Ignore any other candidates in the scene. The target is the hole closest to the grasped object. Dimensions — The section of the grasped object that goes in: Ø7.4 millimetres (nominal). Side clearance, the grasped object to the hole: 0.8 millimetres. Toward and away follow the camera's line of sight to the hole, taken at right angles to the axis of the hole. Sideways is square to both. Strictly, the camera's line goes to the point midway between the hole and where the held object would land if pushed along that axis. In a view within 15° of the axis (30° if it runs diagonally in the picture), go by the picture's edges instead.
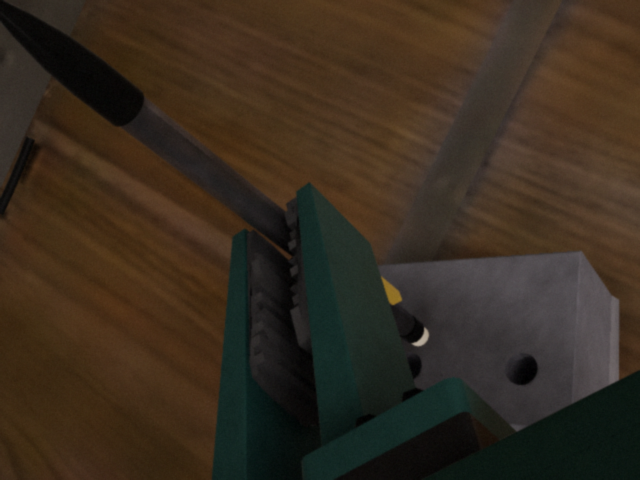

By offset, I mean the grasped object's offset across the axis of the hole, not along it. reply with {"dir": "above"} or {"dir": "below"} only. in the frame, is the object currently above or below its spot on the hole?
{"dir": "above"}
